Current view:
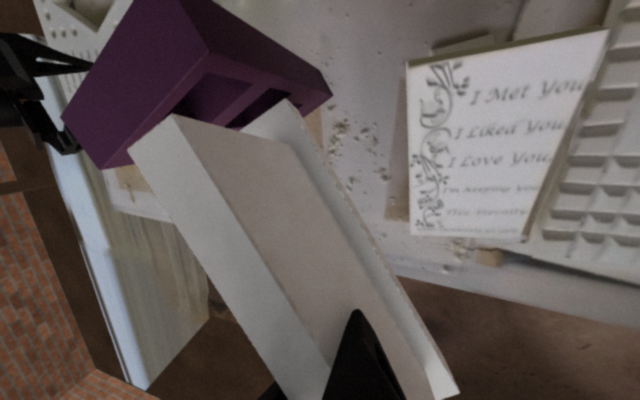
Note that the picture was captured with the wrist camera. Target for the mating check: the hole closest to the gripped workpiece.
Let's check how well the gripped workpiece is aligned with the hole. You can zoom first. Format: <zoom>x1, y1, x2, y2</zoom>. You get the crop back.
<zoom>140, 30, 400, 290</zoom>
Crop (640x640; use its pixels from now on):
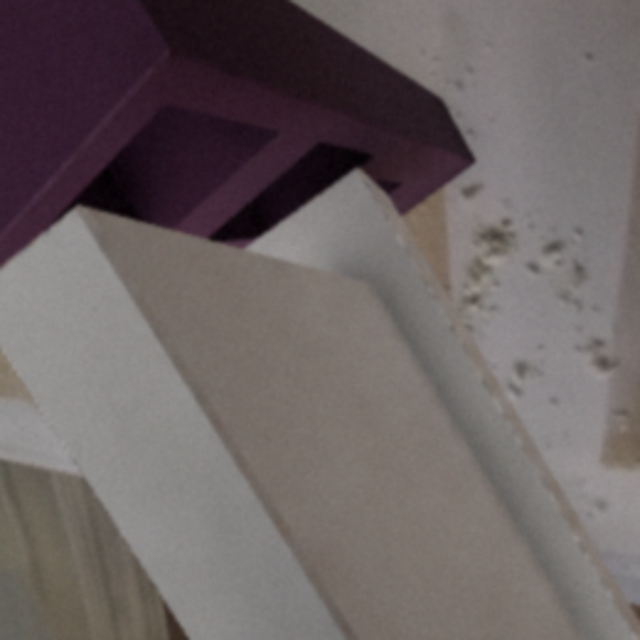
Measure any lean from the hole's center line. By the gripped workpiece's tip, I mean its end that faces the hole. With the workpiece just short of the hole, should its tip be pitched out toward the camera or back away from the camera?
Out toward the camera
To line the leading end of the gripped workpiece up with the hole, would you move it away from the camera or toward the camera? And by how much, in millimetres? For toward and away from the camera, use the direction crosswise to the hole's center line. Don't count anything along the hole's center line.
Hard to tell from this view: somewhere between 9 mm toward and 2 mm away. I'd look again from closer, or from another side.
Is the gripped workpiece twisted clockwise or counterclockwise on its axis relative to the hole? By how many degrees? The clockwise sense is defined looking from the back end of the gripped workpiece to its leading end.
clockwise, 12°
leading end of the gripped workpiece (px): (314, 222)
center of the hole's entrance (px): (292, 197)
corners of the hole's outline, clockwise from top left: (202, 242), (320, 141), (375, 155), (271, 237)
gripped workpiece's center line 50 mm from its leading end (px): (394, 354)
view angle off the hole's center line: 73°
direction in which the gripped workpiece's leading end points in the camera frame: [-0.51, -0.86, -0.06]
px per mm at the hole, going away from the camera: 1.0
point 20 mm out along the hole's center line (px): (326, 252)
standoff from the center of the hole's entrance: 10 mm
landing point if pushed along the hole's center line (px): (297, 194)
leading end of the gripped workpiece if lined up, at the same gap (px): (309, 224)
